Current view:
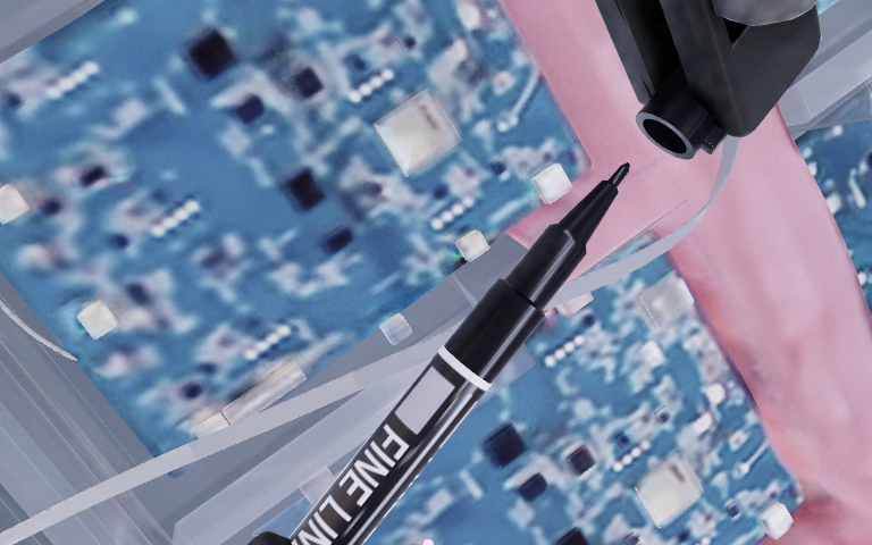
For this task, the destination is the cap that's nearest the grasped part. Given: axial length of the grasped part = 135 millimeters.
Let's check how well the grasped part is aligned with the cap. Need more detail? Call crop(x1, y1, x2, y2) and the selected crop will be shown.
crop(480, 30, 730, 280)
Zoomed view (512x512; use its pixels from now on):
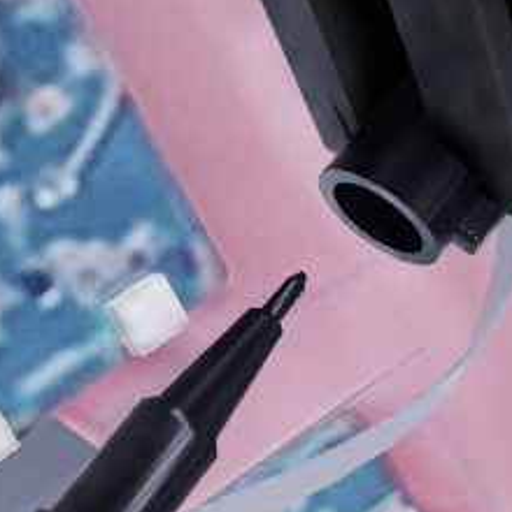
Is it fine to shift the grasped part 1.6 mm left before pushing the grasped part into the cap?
Not yet. That move goes the wrong way. Swing the grasped part's tail end 8.3° closer to the camera, pivoting on its leading end. Move the grasped part 1.6 mm right. Then push it straight in.
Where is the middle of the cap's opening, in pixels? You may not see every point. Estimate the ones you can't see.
(378, 217)
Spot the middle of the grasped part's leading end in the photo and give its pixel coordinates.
(304, 273)
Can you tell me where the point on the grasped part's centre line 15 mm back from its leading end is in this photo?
(179, 428)
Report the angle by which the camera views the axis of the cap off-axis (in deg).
68.4
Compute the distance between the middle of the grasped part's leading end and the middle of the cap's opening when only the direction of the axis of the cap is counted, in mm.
7.0
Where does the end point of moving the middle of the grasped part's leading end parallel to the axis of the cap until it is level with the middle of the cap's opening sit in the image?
(360, 205)
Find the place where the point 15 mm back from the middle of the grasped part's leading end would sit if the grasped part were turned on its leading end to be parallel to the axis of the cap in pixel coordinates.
(180, 423)
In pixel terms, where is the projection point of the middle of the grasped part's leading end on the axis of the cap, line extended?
(321, 285)
